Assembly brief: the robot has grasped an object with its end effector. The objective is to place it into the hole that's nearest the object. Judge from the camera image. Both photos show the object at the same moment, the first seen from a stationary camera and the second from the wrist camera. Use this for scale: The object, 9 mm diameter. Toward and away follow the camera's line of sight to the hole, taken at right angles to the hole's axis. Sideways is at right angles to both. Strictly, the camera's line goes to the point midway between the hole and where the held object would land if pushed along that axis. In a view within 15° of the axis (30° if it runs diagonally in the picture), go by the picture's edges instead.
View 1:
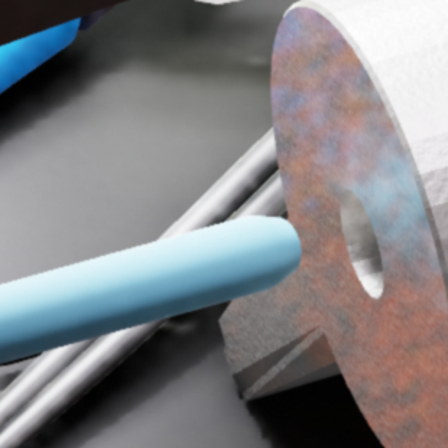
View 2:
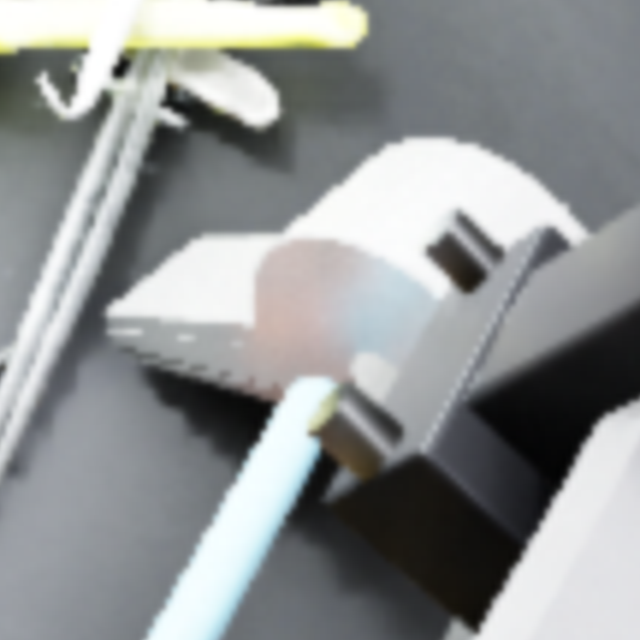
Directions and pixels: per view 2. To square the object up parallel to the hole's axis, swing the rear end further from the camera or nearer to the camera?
Further
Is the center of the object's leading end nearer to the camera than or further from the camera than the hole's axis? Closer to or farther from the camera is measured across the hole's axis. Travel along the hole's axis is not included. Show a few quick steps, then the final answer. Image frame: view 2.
View 2: leading end at (319,392), hole at (383,387)
View 1: leading end at (283,245), hole at (361,243)
Let g be the gap along the axis, d the offset away from view 2's camera, and s the offset downward in view 2
s ≈ -6.7 mm
In view 2 it looks 8.2 mm out along the axis: 0.86 g + 0.51 d + 0.01 s = 8.2
In view 1 it looks -2.4 mm across the axis (down is positive): 0.66 d + 0.75 s = -2.4
Solving: g = 7.3 mm, d = 4.0 mm
Answer: Further
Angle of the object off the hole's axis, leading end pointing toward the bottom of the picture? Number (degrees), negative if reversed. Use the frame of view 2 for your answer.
-14
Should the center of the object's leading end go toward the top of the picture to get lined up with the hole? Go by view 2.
No
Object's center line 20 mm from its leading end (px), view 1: (149,282)
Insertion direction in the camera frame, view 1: [0.92, -0.27, 0.30]
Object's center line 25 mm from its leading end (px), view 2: (261,497)
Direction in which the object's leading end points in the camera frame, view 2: [0.42, -0.57, 0.71]
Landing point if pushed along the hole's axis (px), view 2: (347,365)
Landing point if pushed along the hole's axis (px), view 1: (340,229)
